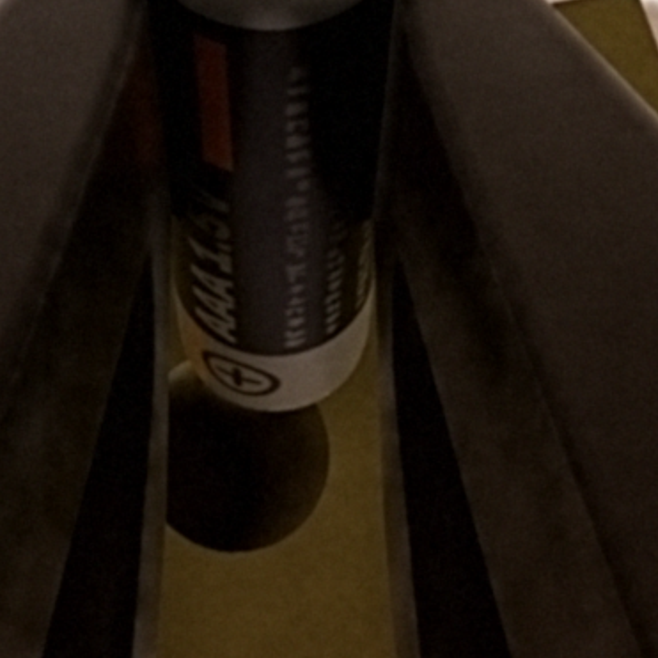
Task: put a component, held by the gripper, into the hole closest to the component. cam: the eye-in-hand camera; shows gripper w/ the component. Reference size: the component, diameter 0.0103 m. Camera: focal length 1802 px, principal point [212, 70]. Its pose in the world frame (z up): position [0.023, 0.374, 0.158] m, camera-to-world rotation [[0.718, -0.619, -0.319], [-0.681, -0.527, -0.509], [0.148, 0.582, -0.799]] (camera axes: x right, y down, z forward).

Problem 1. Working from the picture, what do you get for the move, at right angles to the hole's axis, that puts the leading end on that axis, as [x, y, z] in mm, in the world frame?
[0.4, -3.5, 2.6]
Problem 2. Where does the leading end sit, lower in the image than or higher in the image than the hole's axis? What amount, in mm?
Higher, 3.0 mm
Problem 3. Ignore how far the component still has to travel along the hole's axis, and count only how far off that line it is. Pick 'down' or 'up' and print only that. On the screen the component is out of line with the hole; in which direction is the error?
up
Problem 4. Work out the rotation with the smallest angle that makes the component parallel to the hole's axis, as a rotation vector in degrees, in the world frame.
[13, -3, -12]
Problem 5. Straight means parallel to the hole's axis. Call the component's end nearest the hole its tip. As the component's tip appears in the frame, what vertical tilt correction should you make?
Tip tilted up
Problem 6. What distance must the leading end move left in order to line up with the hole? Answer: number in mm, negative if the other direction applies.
-3.1
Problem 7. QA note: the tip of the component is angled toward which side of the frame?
Right
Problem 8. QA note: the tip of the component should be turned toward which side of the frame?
Left
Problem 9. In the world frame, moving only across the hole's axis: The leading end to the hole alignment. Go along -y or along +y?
-y
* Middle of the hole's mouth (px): [233, 449]
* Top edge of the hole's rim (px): [233, 350]
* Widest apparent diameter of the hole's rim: 204 px
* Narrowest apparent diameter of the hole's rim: 192 px
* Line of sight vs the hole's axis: 16.2°
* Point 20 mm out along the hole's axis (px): [317, 395]
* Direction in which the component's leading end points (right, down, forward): [0.03, 0.51, 0.86]
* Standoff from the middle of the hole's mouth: 22.6 mm
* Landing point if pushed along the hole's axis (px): [187, 402]
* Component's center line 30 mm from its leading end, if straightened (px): [465, 168]
